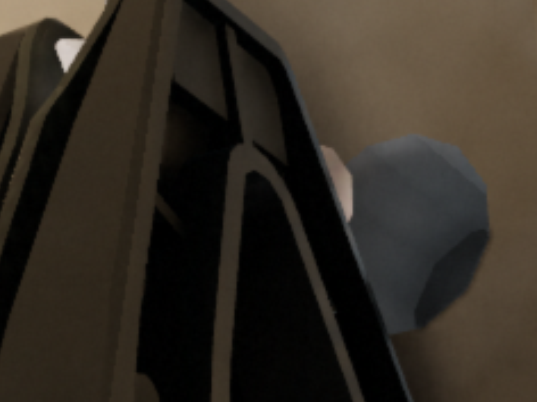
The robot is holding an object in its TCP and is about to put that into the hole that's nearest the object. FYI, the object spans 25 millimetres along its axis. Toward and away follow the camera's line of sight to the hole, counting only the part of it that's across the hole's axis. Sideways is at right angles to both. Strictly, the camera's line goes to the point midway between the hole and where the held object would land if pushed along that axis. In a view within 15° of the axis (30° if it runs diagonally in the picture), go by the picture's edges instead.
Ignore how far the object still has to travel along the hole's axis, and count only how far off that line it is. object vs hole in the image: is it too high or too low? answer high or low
low
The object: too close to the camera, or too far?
Too far
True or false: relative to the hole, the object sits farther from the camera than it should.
True
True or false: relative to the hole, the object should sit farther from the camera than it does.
False
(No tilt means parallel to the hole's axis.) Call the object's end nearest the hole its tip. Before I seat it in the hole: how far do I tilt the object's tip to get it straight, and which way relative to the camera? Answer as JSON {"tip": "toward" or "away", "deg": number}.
{"tip": "toward", "deg": 2}
